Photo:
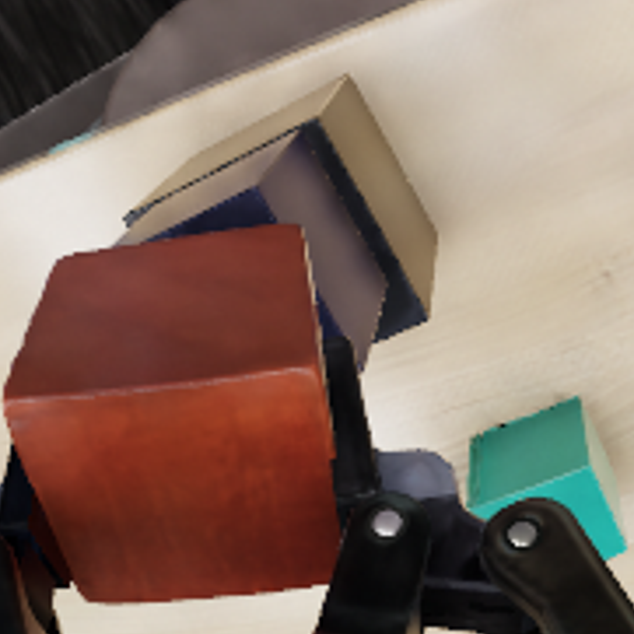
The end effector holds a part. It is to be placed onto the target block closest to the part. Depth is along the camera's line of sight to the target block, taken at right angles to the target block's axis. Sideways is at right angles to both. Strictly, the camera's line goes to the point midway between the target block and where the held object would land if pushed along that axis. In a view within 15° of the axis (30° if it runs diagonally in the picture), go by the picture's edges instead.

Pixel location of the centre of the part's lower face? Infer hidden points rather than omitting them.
(201, 341)
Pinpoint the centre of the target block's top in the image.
(219, 324)
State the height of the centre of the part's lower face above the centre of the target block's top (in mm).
15 mm
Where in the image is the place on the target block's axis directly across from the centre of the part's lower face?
(200, 354)
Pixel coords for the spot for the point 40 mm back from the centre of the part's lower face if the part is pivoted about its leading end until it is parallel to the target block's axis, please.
(131, 445)
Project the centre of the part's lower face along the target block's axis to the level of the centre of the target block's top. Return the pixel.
(220, 311)
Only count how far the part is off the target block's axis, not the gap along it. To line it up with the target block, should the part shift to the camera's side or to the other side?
the other side
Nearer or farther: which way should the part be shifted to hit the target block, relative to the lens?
Farther
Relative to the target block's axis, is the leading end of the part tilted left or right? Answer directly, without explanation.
Left
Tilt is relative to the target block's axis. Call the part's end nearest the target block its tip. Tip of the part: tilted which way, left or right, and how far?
15.3° to the left
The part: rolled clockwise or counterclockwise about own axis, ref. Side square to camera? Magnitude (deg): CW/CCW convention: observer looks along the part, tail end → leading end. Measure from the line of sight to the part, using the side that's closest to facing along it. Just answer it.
Counterclockwise, 15.3 degrees
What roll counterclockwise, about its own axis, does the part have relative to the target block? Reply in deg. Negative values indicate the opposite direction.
-21.1
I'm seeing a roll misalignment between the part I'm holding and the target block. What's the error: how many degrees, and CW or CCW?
21.1° CW
